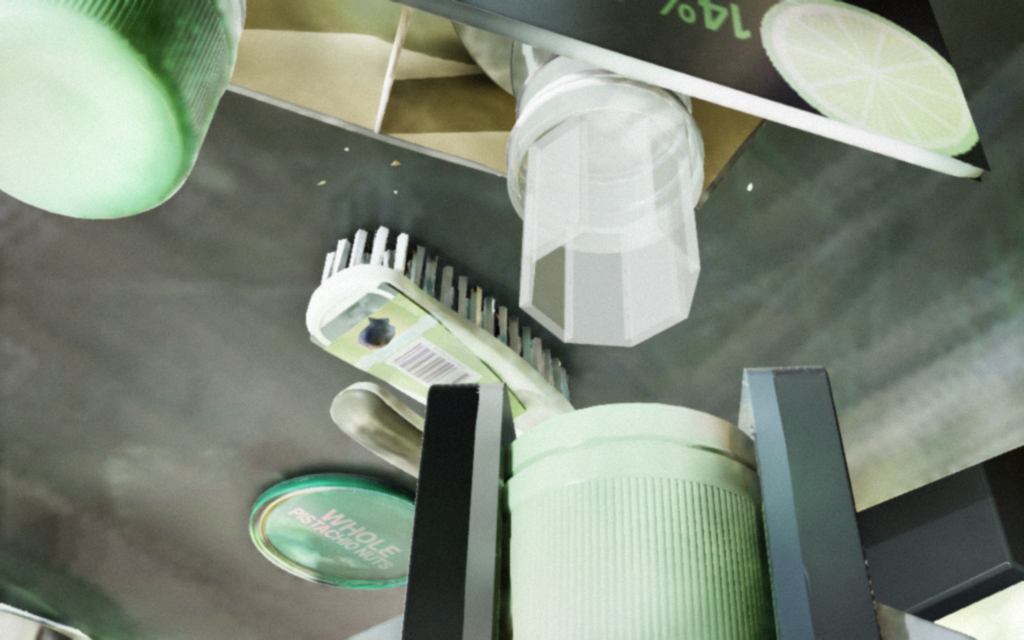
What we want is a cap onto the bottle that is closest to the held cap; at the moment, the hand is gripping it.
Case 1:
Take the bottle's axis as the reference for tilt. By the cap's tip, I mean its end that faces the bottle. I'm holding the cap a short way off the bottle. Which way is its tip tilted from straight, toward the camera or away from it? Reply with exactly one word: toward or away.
toward
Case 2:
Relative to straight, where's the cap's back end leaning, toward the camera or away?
It's leaning away from the camera.
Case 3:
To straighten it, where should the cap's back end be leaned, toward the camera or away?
It should be leaned toward the camera.
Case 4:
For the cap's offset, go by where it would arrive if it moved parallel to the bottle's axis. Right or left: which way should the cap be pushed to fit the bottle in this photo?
It should be pushed to the left.
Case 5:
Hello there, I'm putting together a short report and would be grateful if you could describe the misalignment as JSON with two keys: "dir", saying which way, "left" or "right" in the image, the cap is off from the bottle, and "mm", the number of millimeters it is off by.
{"dir": "right", "mm": 1.6}
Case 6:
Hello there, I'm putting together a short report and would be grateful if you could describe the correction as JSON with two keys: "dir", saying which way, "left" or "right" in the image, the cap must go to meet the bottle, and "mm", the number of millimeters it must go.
{"dir": "left", "mm": 1.6}
